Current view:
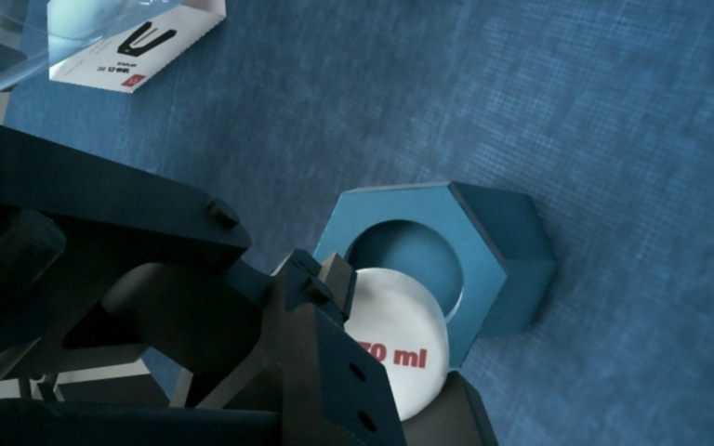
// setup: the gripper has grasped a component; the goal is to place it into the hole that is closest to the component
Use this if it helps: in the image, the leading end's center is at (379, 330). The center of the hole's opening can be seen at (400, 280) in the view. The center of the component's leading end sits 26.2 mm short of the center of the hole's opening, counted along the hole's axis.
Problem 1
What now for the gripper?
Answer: Tilt the component's tail end 5.1° left and 7.0° up in the image, pivoting on its leading end. Move the component 0.21 cm right and 0.71 cm up in the image. Then push it straight in.
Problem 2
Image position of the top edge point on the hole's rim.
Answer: (401, 218)
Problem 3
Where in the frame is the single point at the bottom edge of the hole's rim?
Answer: (400, 341)
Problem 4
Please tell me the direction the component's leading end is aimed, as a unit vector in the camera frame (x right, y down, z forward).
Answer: [0.09, -0.23, 0.97]
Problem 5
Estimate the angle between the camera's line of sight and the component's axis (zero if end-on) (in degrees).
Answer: 23.0°
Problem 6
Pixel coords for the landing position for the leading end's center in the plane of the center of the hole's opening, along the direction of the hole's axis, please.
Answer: (393, 305)
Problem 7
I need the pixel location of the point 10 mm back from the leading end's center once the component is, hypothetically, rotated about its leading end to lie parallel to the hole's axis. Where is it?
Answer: (373, 341)
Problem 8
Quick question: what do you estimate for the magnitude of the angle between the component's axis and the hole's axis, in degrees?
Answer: 8.7°
